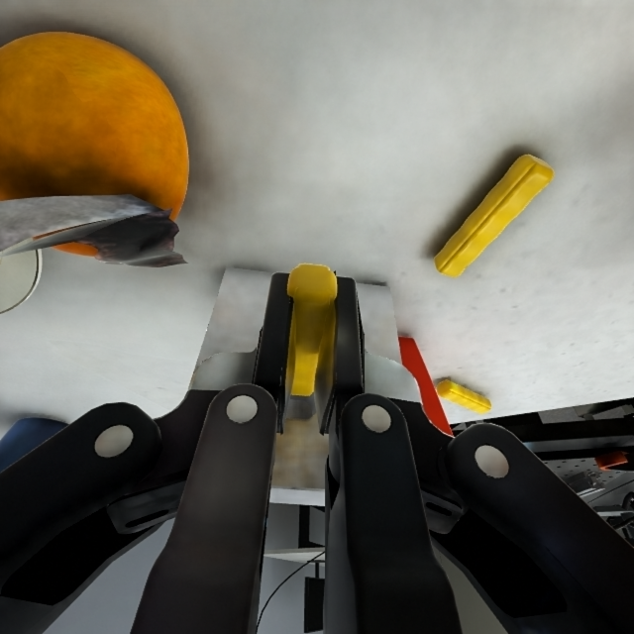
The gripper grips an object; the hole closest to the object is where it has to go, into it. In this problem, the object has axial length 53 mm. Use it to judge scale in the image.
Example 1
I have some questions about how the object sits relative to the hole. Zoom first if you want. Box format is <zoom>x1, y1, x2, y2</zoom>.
<zoom>210, 270, 380, 440</zoom>
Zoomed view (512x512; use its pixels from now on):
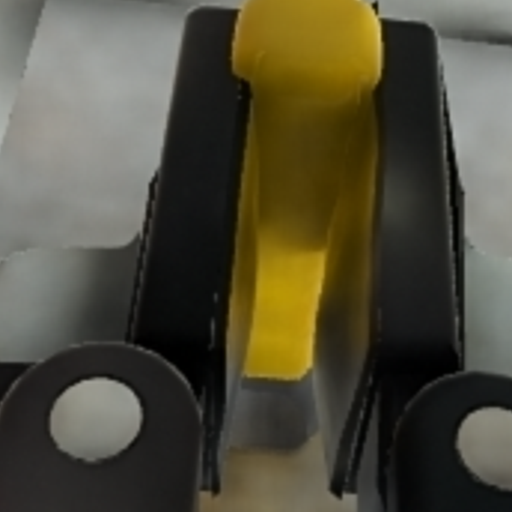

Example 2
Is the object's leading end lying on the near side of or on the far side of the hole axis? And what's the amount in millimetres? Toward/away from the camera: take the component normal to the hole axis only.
Far side, 6 mm

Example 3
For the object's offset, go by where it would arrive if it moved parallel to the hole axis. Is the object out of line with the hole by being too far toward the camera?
No

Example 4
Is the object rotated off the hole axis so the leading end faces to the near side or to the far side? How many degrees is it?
Far side, 0.4°

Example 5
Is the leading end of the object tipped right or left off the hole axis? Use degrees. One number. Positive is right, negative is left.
1.5

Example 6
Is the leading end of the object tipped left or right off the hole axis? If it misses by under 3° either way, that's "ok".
ok
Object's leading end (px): (271, 335)
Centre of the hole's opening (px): (264, 387)
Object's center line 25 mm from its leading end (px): (287, 216)
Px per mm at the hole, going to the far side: 7.6
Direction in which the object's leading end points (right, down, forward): [-0.11, 0.64, 0.76]
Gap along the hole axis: 3 mm
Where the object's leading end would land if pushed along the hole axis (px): (269, 346)
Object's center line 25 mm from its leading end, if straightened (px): (294, 216)
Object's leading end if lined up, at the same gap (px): (266, 376)
